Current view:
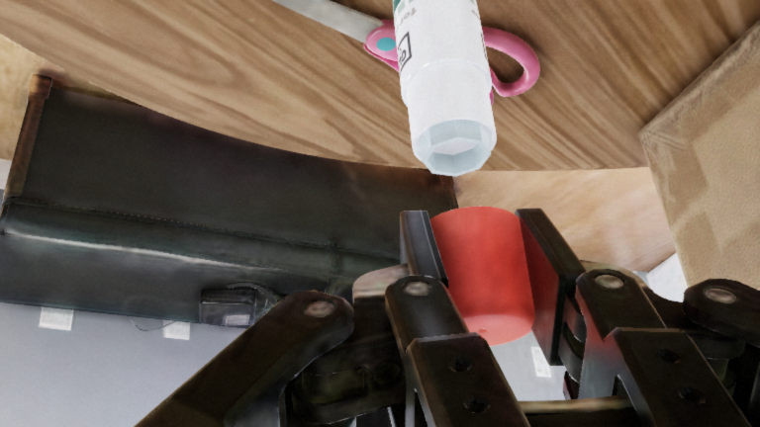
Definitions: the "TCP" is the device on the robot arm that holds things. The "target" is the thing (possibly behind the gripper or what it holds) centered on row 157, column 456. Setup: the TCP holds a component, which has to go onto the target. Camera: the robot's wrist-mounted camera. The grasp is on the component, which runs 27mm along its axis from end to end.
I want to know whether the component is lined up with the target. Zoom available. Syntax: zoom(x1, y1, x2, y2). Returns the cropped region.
zoom(380, 80, 670, 370)
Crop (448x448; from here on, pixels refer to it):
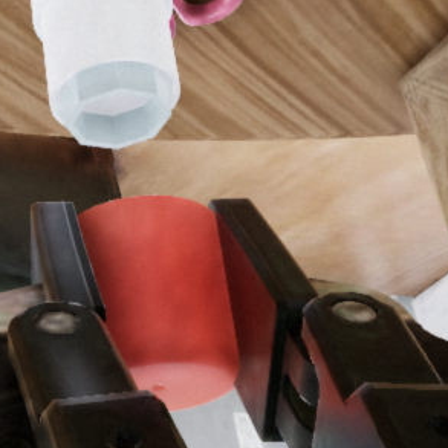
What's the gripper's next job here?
It's lined up and straight, so slide it straight on.
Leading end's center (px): (138, 235)
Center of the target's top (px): (117, 120)
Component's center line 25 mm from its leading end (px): (157, 379)
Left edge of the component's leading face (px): (58, 245)
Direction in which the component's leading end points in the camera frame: [-0.05, -0.87, 0.50]
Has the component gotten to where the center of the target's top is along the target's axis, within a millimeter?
No
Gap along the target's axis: 24 mm
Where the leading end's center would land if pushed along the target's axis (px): (120, 113)
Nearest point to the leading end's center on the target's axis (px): (135, 241)
